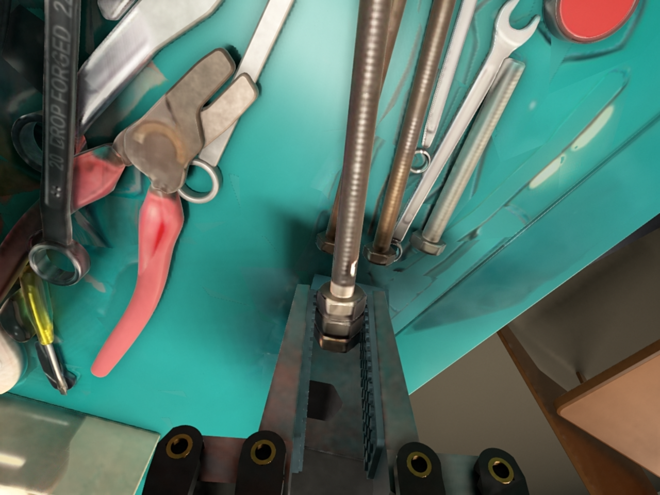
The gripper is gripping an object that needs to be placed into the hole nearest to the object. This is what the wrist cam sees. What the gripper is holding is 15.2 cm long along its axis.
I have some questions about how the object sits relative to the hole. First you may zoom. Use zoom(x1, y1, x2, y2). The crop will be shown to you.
zoom(140, 185, 450, 495)
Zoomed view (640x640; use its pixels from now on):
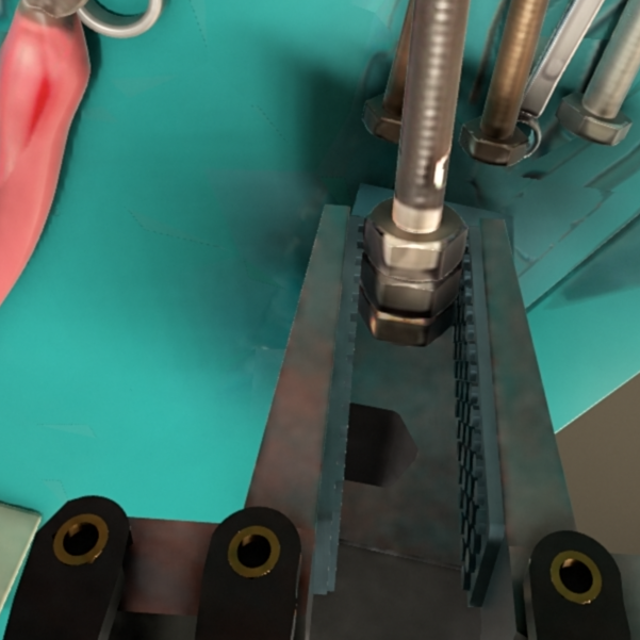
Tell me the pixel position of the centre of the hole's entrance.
(367, 443)
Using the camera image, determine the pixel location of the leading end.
(404, 318)
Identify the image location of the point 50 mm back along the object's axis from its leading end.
(432, 81)
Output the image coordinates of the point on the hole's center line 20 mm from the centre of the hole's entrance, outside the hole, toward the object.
(384, 372)
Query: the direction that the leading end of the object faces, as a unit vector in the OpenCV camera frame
[-0.09, 0.89, 0.44]
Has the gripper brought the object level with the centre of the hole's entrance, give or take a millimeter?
No
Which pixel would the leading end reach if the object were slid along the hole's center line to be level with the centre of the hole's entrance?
(384, 403)
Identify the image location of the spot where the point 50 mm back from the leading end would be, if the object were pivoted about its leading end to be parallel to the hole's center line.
(460, 94)
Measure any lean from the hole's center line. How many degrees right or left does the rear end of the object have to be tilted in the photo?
6° right.
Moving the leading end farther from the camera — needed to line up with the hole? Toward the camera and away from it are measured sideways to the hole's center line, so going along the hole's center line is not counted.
No
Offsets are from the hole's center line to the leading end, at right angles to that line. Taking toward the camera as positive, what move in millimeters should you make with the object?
10.6 mm
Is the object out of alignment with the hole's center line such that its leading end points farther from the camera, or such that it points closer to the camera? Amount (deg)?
Closer, 3°
